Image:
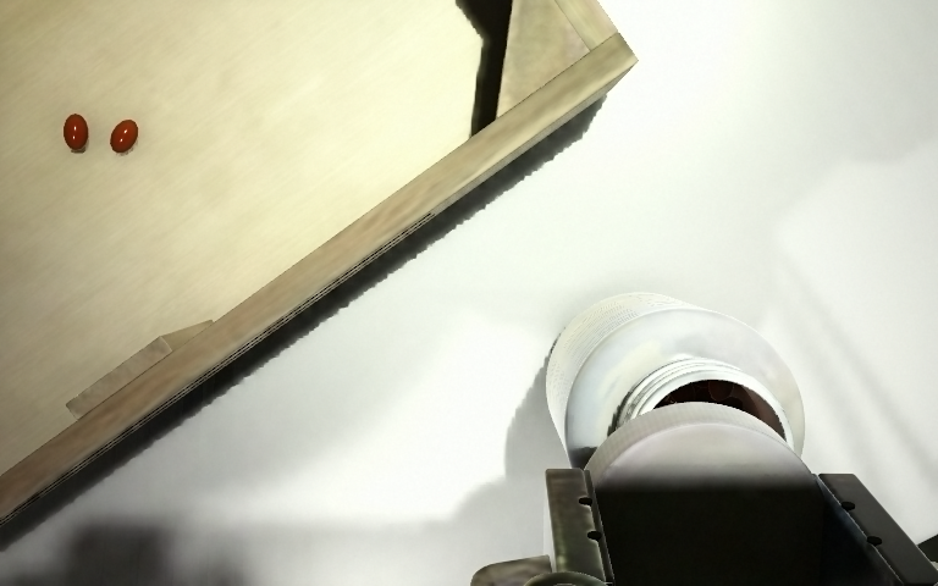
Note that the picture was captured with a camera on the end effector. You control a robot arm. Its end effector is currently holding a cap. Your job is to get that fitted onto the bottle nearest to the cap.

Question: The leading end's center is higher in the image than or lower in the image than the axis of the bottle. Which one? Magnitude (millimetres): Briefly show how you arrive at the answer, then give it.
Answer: Leading end at [691, 517], bottle at [712, 453]
Gap along the axis ≈ 39.7 mm
Pushed straight on, it lands at [649, 461]
Its miss has a component of 7.8 px down in the image
Scale that way ≈ 4.76 px/mm
Offset = 7.8 / 4.76 = 1.6 mm
Answer: lower, 1.6 mm

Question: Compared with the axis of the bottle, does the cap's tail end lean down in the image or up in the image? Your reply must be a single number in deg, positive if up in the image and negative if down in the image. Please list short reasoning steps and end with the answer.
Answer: Leading end at [691, 517]
10 mm back along its center line: [704, 541]
If it were straight, that would be at [705, 535]
The difference has a component of 5.9 px down in the image
At about 6.22 px/mm, that's 5.9 / 6.22 = 0.9 mm
Its tail end leans asin(0.9 / 10) = 5° that way, so its leading end points up in the image
Answer: -5

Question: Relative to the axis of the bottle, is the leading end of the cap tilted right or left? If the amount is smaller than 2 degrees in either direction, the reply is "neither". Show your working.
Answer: Leading end at [691, 517]
10 mm back along its center line: [704, 541]
If it were straight, that would be at [705, 535]
The difference has a component of 0.7 px left
At about 6.34 px/mm, that's 0.7 / 6.34 = 0.1 mm
Its tail end leans asin(0.1 / 10) = 1° that way, so its leading end points right
Answer: neither

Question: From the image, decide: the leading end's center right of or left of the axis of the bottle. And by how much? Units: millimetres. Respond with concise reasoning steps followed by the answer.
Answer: Leading end at [691, 517], bottle at [712, 453]
Gap along the axis ≈ 39.7 mm
Pushed straight on, it lands at [649, 461]
Its miss has a component of 62.9 px left
Scale that way ≈ 4.82 px/mm
Offset = 62.9 / 4.82 = 13.0 mm
Answer: left, 13.0 mm
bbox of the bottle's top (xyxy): [629, 371, 794, 534]
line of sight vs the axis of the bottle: 19 degrees
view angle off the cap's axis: 25 degrees
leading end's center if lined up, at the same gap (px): [769, 507]
